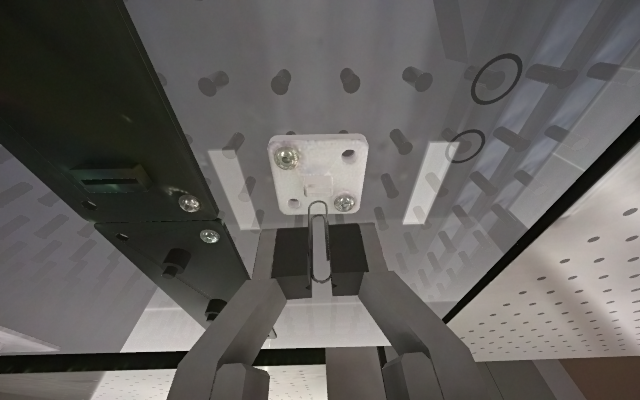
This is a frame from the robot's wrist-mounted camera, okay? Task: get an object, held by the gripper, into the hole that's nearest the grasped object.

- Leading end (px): [317, 200]
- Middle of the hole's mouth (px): [318, 190]
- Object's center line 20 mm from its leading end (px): [319, 241]
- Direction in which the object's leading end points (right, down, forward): [-0.04, -0.67, 0.74]
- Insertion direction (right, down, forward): [-0.02, -0.65, 0.76]
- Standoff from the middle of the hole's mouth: 5.6 mm
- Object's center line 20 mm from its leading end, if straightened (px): [317, 240]
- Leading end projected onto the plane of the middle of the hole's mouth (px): [317, 192]
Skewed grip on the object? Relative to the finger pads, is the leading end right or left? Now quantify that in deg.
0.0°
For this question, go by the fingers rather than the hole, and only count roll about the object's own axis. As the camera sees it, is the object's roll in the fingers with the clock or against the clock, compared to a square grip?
against the clock
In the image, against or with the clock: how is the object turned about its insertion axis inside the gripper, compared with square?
against the clock
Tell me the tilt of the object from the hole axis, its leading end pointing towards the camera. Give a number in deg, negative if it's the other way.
+1.2
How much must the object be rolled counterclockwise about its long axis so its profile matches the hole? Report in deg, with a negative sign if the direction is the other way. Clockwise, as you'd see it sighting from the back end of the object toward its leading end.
-8.0
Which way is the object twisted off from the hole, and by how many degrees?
Counterclockwise, 8.0°
